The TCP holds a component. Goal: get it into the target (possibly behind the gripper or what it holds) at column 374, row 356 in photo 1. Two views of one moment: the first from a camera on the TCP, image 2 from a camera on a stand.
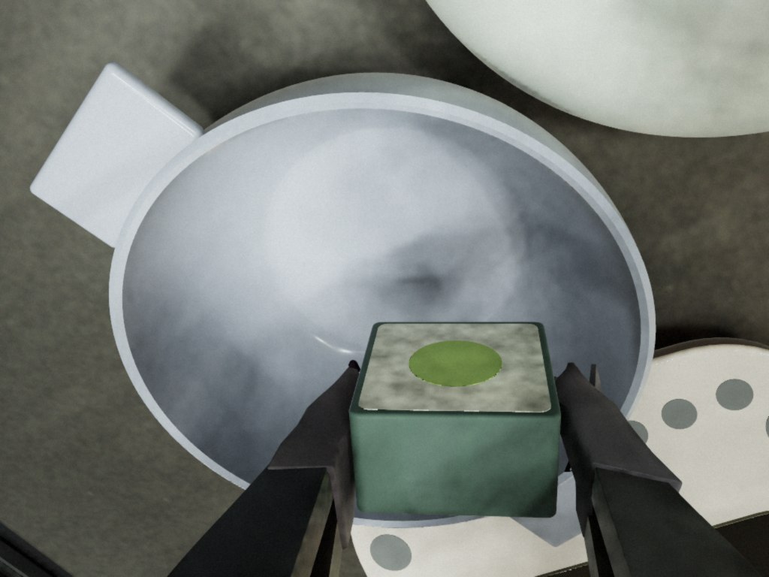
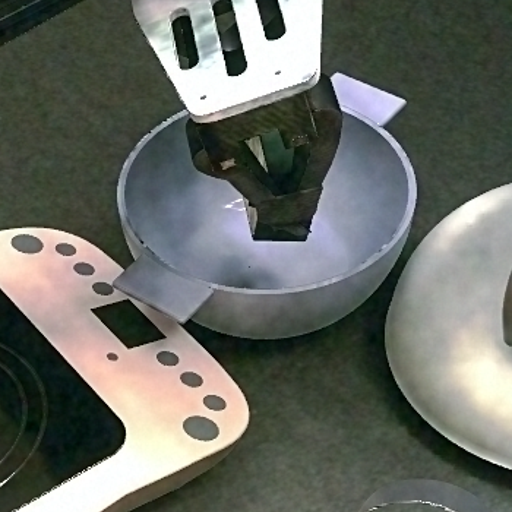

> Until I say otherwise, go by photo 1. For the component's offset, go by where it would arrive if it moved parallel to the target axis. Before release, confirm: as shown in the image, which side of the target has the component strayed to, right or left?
Right
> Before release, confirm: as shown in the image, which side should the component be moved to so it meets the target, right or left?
Left
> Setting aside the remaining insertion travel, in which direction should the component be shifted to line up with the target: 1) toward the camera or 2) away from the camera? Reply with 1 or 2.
2
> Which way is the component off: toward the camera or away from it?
Toward the camera, 2.3 mm.
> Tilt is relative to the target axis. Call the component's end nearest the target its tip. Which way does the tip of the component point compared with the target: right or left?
Right
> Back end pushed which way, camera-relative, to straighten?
Away from the camera.
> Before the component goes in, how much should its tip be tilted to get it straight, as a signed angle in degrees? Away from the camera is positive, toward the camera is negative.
-11°
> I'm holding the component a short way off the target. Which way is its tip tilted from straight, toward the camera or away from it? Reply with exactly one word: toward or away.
away
